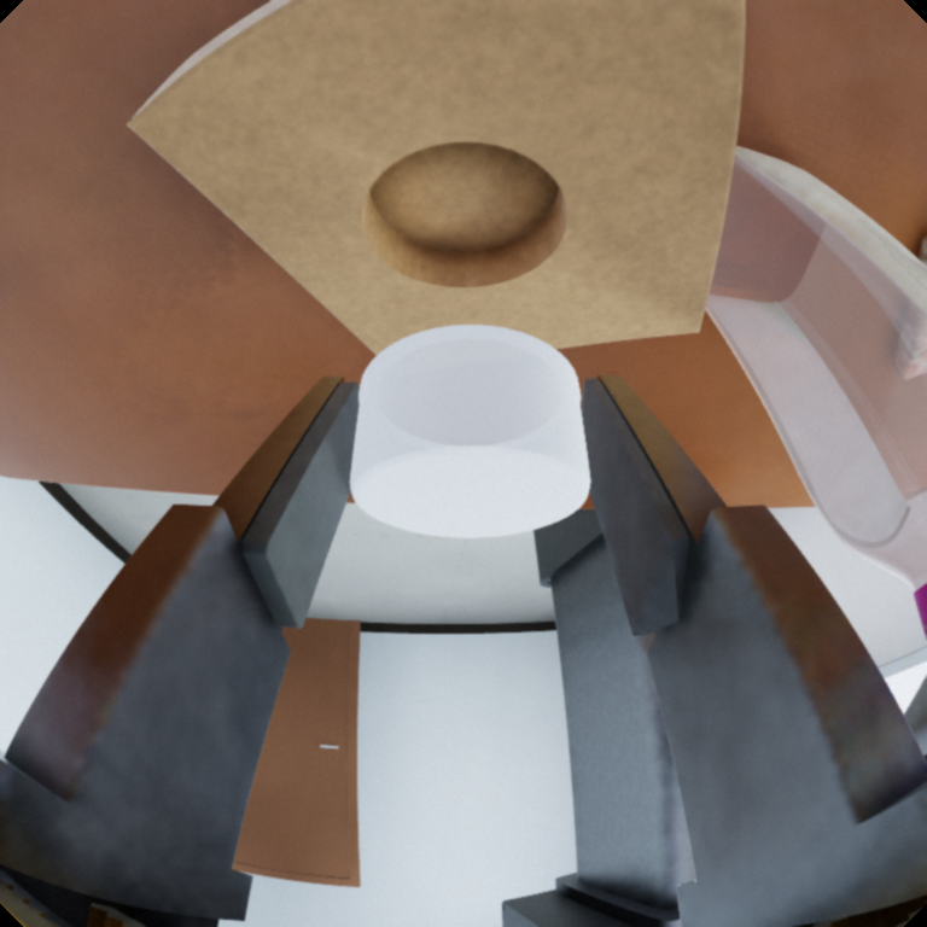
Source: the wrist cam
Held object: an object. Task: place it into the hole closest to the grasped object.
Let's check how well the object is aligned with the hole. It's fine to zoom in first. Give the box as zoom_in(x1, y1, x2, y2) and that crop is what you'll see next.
zoom_in(110, 120, 630, 640)
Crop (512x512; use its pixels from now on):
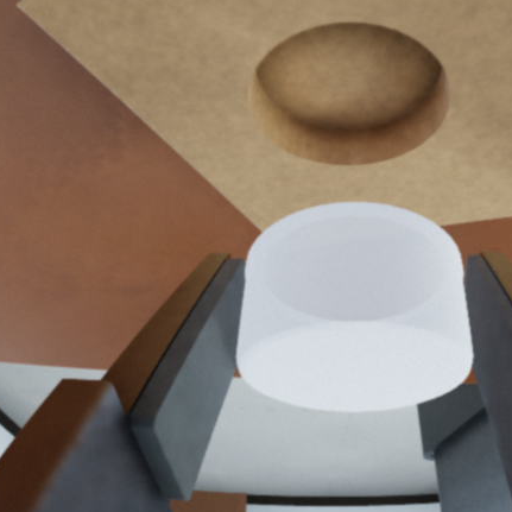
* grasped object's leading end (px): (354, 277)
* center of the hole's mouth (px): (349, 104)
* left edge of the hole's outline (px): (249, 110)
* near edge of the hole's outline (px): (347, 22)
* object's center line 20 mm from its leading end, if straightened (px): (355, 383)
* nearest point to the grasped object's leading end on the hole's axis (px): (352, 249)
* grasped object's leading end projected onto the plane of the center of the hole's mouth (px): (351, 140)
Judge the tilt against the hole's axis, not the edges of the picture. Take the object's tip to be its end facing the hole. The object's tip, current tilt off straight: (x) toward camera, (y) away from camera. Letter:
y
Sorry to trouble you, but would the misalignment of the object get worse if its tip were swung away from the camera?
Yes
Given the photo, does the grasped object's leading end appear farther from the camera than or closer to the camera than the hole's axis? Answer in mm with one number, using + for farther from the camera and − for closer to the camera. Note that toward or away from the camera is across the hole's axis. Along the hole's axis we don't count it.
+11
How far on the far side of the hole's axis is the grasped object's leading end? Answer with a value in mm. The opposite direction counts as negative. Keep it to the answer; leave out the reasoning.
+11
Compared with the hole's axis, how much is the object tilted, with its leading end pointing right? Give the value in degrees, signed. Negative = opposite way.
0
